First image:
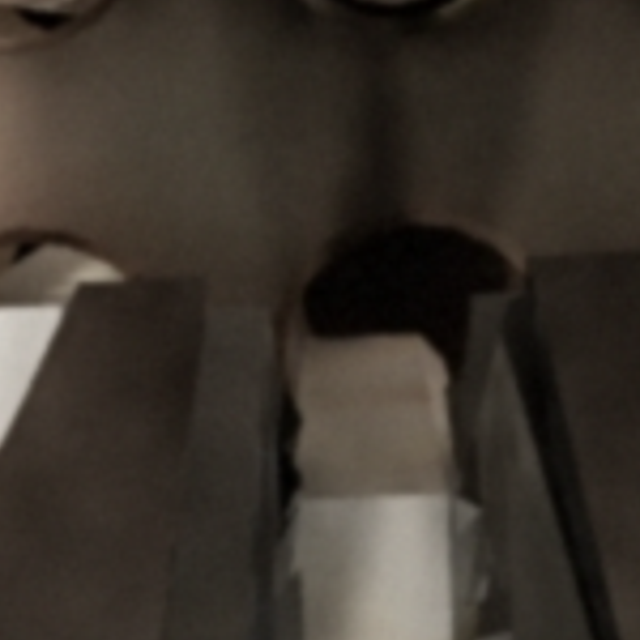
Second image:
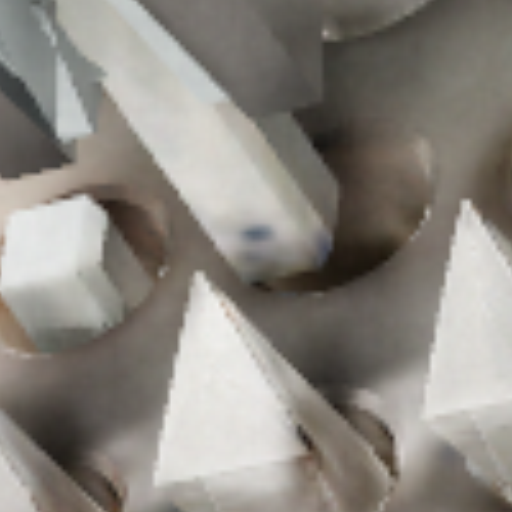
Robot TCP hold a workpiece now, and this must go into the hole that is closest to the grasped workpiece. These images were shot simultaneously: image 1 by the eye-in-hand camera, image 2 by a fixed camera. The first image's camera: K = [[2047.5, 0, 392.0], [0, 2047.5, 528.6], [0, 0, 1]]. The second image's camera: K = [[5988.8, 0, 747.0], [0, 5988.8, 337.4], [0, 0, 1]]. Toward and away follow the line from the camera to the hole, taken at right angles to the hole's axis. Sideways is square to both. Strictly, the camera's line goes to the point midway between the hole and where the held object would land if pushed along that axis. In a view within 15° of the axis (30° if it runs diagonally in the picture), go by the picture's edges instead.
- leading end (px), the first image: [375, 403]
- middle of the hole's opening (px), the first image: [419, 360]
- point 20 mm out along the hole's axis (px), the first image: [439, 447]
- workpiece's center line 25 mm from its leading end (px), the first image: [385, 573]
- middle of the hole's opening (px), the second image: [333, 208]
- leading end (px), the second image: [296, 234]
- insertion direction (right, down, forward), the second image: [0.36, 0.64, 0.68]
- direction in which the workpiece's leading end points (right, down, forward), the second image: [0.37, 0.60, 0.71]
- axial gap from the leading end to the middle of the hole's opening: 0.3 mm
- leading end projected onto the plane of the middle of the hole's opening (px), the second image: [298, 237]
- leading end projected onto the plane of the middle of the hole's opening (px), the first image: [375, 401]
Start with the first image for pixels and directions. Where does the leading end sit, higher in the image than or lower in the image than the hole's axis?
lower
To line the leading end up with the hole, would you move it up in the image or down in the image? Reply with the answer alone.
up
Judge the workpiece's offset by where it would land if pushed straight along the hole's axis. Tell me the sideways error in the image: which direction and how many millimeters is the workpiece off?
Left, 1.9 mm
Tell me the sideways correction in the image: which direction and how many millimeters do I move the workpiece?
Right, 1.9 mm
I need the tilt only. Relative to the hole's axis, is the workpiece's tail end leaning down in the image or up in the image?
down
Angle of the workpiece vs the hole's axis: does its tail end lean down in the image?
yes
